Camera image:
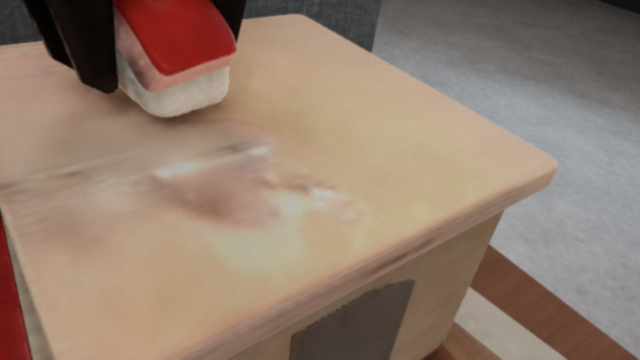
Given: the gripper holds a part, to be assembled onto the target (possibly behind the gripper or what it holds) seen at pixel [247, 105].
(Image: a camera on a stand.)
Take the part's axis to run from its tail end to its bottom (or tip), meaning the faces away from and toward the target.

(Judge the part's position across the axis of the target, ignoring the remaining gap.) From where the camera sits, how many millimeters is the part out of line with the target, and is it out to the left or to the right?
29.6 mm, to the left

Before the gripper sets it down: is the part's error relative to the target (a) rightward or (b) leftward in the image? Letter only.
b

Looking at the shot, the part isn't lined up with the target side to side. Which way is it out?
Left

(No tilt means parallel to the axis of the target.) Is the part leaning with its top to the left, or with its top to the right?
Top to the right

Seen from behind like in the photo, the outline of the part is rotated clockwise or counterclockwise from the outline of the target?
counterclockwise

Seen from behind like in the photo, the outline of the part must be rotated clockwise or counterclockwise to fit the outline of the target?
clockwise

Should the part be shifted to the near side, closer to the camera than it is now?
Yes

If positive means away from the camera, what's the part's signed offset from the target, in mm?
+7.1 mm

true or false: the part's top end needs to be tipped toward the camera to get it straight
false
